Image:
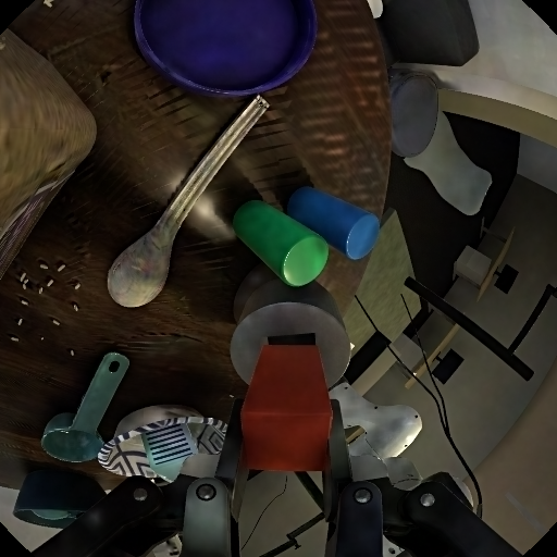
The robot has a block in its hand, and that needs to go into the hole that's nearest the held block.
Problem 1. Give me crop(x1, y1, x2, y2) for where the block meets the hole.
crop(180, 220, 460, 500)
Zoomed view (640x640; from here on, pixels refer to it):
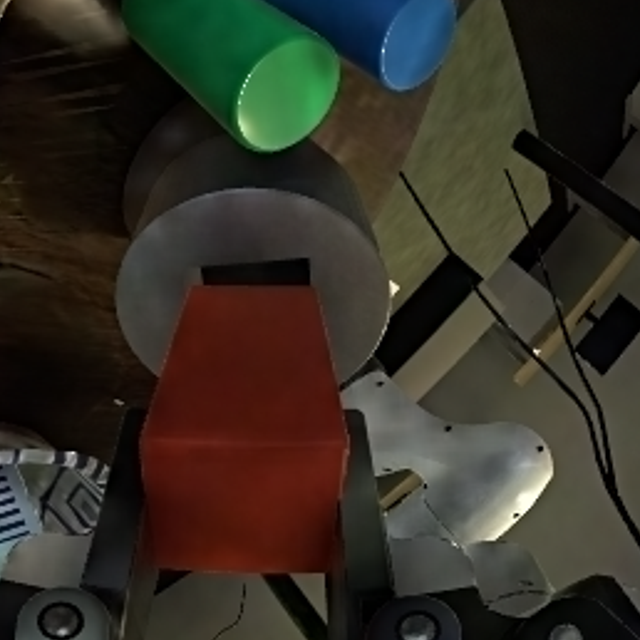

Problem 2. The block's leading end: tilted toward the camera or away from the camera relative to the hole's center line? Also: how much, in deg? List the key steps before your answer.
If it were straight, the block would be seen about 40° from end-on
It's seen about 28° from end-on
Its back end leans 40 - 28 = 12° toward the camera, so its leading end points away from the camera
=> 12 deg away

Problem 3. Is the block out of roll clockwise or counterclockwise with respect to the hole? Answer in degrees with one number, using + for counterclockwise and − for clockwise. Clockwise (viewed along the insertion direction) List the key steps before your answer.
Across its leading end, its midline runs from (190, 339) to (314, 341)
Matched to the hole, that would run from (190, 345) to (314, 335)
So it's rolled about 6° clockwise
=> -6

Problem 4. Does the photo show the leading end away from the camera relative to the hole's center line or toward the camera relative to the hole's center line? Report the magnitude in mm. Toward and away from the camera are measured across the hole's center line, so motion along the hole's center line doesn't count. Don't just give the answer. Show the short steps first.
Leading end at (252, 341), hole at (252, 315)
Gap along the axis ≈ 13.2 mm
Pushed straight in, it lands at (253, 308)
Its miss has a component of 6.6 px toward the camera
Scale that way ≈ 3.06 px/mm
Offset = 6.6 / 3.06 = 2.2 mm
=> 2.2 mm toward

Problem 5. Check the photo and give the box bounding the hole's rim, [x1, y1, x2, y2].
[181, 257, 317, 364]

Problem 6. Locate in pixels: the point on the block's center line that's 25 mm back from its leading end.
(249, 397)

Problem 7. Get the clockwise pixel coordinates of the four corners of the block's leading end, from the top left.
(188, 282), (317, 284), (311, 392), (191, 390)

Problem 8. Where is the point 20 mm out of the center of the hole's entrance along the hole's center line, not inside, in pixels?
(250, 366)

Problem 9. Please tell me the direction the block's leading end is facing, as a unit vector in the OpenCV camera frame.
[0.07, -0.13, 0.99]

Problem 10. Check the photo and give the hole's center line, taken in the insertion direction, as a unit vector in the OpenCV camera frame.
[0.06, -0.33, 0.94]

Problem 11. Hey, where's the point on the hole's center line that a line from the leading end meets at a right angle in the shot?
(251, 347)

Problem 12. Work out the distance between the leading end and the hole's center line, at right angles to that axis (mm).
2.2
